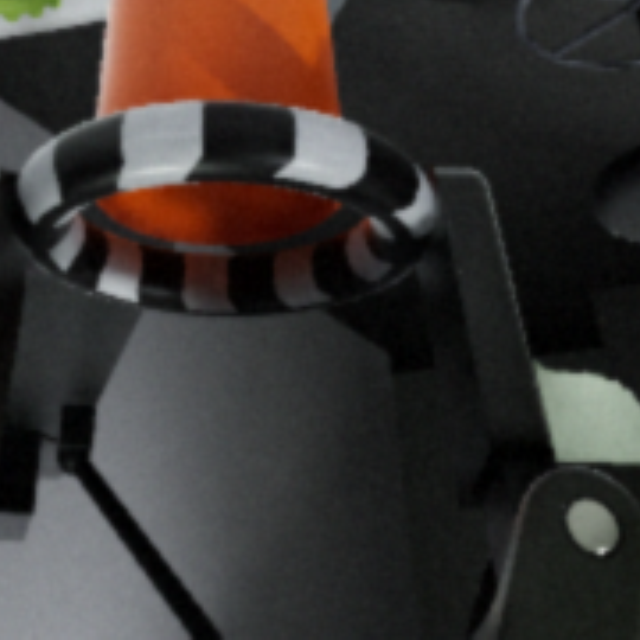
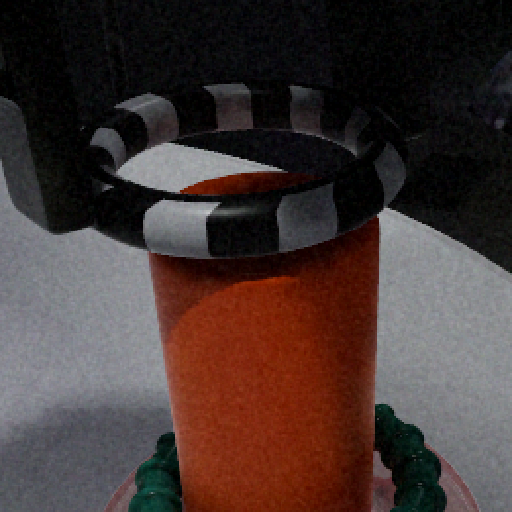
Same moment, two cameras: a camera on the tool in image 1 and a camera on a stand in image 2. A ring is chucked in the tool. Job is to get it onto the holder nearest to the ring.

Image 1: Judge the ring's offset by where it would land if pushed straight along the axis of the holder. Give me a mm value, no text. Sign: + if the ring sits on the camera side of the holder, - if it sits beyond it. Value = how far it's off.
9.2
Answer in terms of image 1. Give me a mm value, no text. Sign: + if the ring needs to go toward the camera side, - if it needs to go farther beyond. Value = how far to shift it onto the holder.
-9.2
